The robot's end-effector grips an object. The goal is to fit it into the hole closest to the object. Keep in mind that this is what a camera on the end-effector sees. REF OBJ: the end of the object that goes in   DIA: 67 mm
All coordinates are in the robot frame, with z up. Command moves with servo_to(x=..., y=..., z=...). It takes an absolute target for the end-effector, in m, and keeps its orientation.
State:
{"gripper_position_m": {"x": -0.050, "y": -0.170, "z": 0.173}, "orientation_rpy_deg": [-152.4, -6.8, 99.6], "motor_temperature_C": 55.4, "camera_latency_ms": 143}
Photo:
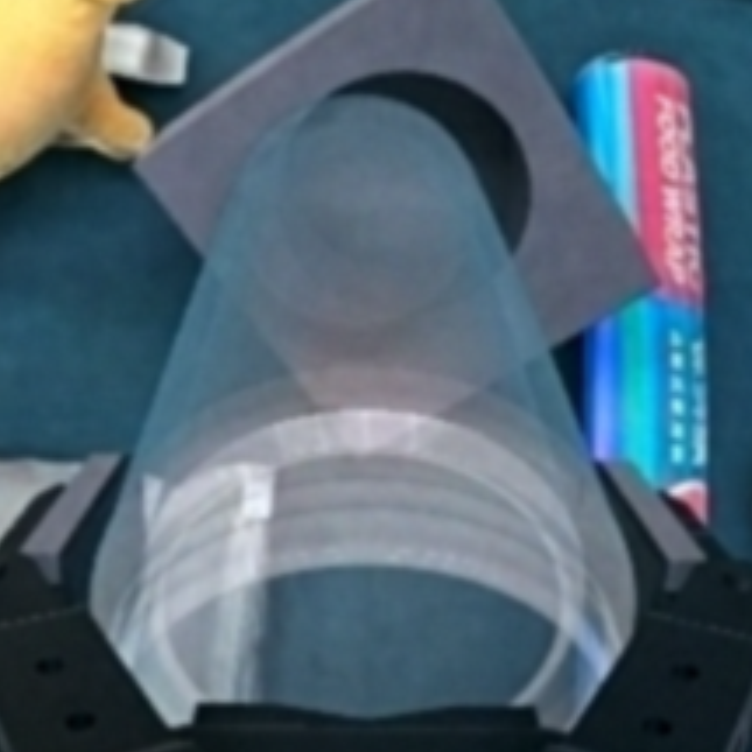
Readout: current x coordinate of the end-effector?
-0.050
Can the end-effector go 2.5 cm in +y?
servo_to(x=-0.050, y=-0.145, z=0.173)
